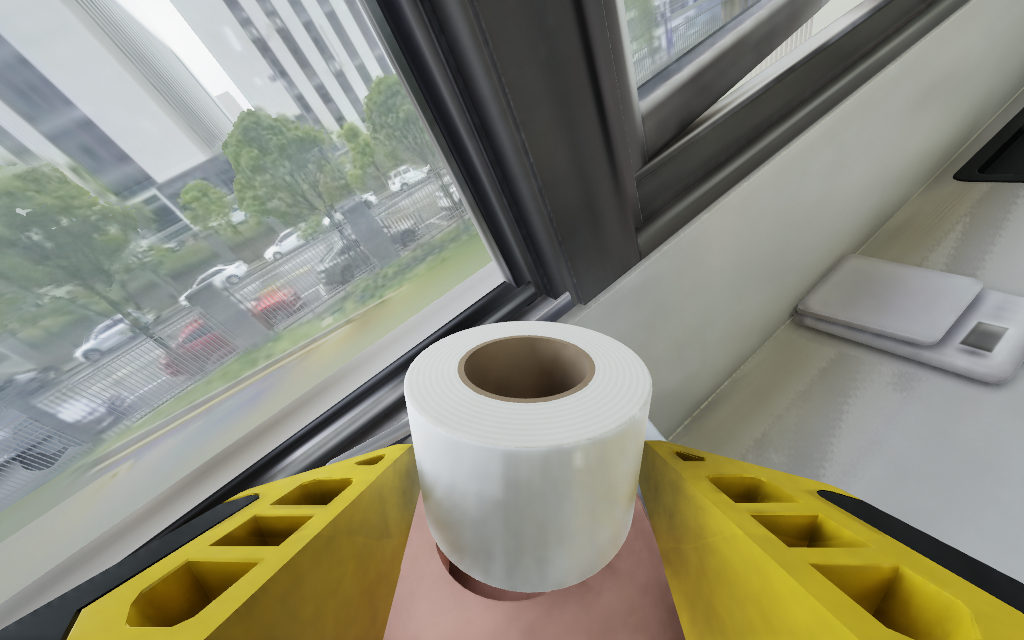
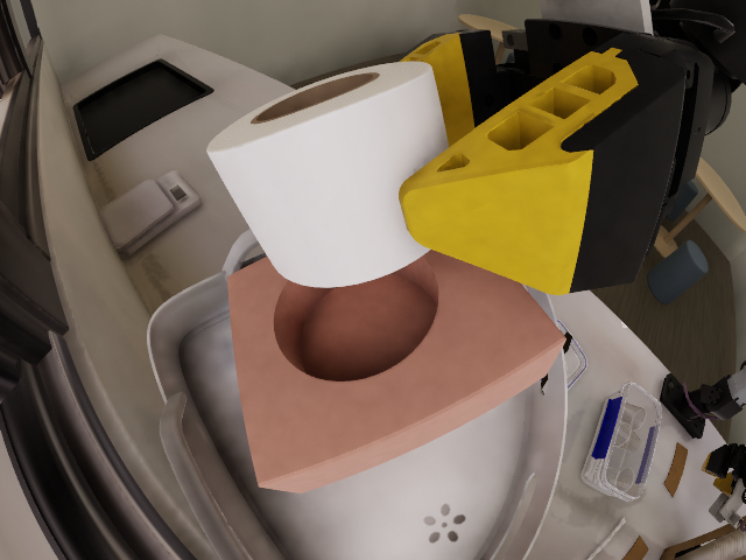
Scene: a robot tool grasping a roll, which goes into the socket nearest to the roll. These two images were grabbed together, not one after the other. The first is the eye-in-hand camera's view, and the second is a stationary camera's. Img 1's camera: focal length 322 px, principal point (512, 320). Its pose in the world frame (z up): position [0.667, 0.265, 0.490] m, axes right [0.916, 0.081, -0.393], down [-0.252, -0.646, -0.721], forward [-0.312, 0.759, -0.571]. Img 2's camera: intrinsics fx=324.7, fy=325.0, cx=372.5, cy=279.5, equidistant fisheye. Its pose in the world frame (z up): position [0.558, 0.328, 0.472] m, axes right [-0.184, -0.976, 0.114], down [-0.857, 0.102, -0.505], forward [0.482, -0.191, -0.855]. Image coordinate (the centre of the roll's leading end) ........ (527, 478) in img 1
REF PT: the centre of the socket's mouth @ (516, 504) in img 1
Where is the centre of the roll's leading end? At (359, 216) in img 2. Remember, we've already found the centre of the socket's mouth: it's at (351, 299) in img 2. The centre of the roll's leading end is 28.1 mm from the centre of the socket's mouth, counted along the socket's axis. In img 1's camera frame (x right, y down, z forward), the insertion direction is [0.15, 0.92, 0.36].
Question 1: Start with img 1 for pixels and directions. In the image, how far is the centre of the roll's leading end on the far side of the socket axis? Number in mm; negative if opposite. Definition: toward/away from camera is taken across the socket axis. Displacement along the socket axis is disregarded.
-15
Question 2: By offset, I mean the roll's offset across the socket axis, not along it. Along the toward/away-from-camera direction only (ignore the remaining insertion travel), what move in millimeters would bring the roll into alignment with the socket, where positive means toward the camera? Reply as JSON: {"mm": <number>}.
{"mm": -15}
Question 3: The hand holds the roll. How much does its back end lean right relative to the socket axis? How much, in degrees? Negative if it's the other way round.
7
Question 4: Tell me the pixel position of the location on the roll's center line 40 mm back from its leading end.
(525, 368)
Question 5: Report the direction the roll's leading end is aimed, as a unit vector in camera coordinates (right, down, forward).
[0.03, 0.93, 0.36]
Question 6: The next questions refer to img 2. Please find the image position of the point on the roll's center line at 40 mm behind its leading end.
(316, 101)
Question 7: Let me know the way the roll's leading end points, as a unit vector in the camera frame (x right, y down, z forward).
[0.28, 0.69, 0.67]
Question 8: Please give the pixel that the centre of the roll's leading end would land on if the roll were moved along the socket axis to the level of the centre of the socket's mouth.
(379, 270)
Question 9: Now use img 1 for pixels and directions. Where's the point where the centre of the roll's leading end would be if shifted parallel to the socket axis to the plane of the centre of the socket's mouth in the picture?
(537, 538)
